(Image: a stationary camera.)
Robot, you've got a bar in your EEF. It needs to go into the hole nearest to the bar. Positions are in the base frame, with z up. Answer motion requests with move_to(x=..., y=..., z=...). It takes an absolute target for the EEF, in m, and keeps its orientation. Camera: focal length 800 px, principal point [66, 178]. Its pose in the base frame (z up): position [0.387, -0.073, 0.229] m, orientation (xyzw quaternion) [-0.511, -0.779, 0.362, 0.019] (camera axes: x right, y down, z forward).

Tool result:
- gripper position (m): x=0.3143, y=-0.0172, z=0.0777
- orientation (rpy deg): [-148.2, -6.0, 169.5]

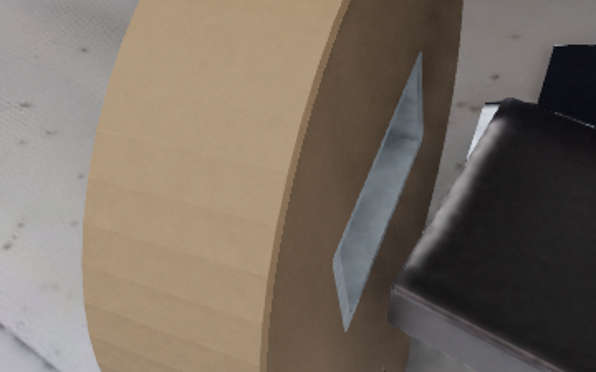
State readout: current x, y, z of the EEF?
x=0.3143, y=-0.0172, z=0.0777

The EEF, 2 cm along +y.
move_to(x=0.3143, y=0.0028, z=0.0777)
